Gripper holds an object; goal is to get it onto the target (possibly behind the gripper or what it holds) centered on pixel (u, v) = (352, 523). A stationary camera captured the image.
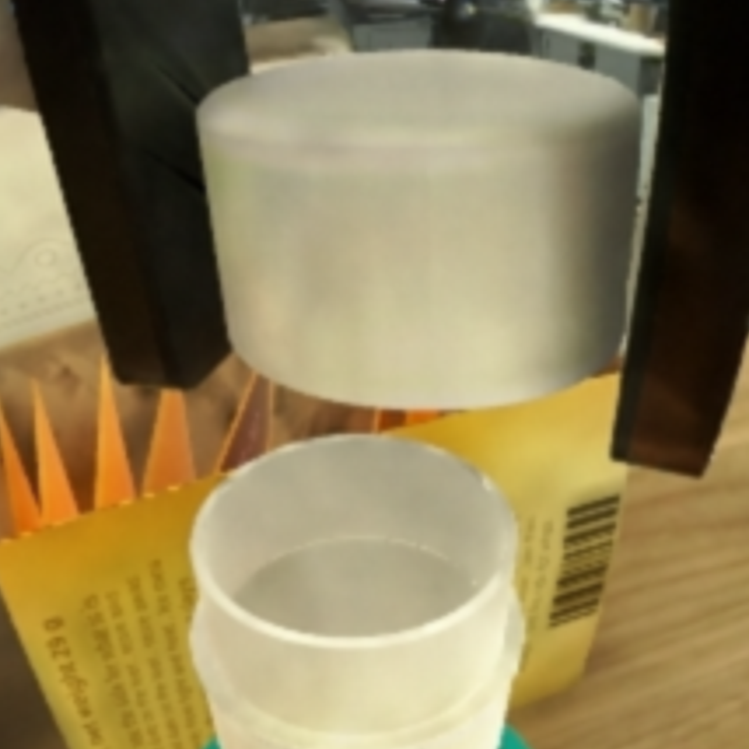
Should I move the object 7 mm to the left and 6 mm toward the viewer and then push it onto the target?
Yes. It's already straight, so go ahead.
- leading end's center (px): (426, 310)
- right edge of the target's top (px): (518, 523)
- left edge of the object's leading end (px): (228, 319)
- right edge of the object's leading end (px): (620, 314)
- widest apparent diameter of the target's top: 329 px
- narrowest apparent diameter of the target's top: 209 px
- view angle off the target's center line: 51 deg
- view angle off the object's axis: 65 deg
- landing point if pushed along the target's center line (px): (426, 481)
